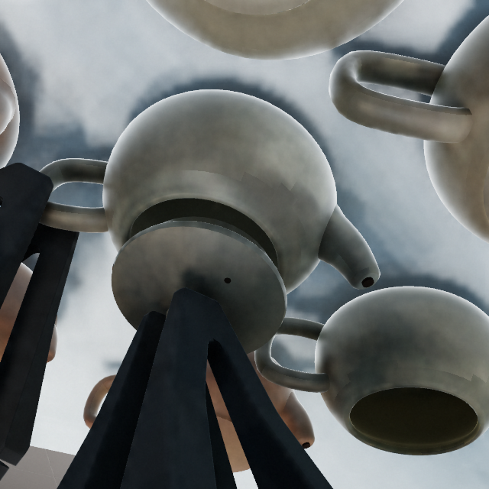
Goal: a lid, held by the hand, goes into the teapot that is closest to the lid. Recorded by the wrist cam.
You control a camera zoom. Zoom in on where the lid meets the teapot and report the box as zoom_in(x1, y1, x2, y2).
zoom_in(40, 120, 340, 420)
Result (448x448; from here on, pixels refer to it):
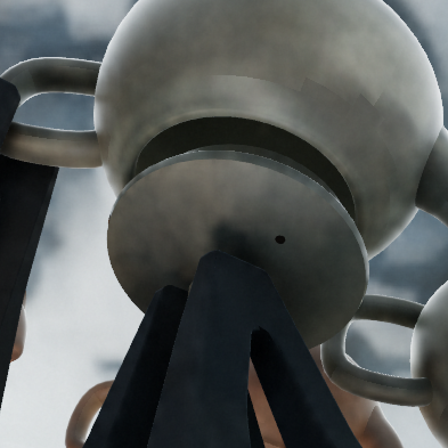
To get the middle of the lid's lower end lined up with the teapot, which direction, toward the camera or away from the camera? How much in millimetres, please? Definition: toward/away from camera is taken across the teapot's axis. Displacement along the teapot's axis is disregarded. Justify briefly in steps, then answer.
Leading end at [246, 231], teapot at [242, 206]
Gap along the axis ≈ 2.9 mm
Pushed straight in, it lands at [249, 221]
Its miss has a component of 12.3 px away from the camera
Scale that way ≈ 3.36 px/mm
Offset = 12.3 / 3.36 = 3.7 mm
Answer: 3.7 mm toward
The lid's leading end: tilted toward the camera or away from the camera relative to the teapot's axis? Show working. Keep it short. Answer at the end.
If it were straight, the lid would be seen about 48° from end-on
It's seen about 42° from end-on
Its back end leans 48 - 42 = 6° toward the camera, so its leading end points away from the camera
Answer: away
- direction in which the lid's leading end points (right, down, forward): [0.15, -0.59, 0.79]
